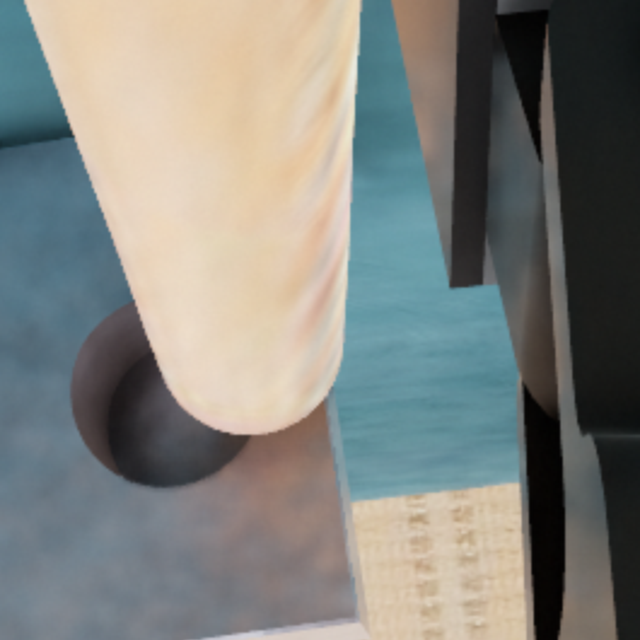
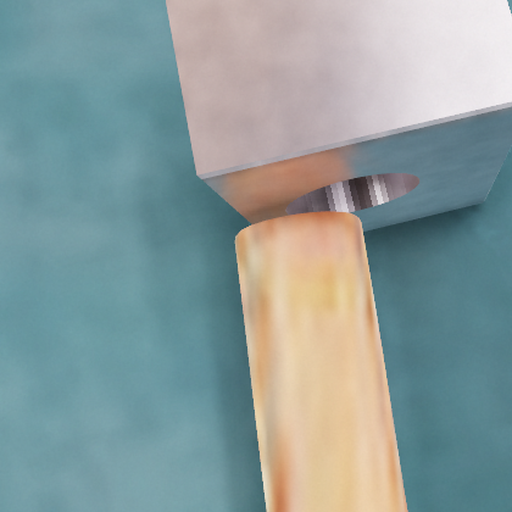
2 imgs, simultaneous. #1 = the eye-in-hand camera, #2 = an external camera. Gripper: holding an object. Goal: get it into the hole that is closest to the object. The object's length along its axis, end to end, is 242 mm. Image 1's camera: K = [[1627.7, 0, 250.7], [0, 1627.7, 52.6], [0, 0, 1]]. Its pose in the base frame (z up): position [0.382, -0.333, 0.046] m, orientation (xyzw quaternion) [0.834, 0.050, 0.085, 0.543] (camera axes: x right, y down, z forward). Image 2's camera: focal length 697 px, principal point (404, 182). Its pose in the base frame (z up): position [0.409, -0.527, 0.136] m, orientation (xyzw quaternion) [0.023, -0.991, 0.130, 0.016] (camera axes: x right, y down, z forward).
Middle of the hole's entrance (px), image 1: (167, 386)
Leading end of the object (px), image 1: (250, 343)
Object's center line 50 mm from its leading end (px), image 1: (231, 233)
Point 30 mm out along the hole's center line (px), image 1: (131, 338)
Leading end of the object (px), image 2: (298, 225)
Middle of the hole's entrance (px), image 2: (353, 196)
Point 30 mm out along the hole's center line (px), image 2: (387, 342)
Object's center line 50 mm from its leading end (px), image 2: (334, 478)
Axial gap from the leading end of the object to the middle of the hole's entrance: 2.2 mm
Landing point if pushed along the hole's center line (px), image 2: (295, 215)
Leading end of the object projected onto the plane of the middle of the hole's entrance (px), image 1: (252, 347)

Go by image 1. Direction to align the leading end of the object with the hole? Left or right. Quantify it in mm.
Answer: Left, 12.0 mm

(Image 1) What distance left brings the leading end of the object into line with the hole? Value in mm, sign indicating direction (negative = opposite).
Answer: 12.0

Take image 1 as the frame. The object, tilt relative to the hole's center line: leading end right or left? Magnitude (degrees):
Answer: Left, 4°

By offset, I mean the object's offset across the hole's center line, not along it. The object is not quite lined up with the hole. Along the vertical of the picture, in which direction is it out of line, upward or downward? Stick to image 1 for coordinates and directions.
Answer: Upward

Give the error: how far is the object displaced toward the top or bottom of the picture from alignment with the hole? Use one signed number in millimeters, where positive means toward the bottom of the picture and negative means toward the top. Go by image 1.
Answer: -5.3 mm

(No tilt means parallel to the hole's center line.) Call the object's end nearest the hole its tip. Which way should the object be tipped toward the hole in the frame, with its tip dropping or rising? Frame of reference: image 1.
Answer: rising

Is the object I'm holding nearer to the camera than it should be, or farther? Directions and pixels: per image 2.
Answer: It's farther than it should be.
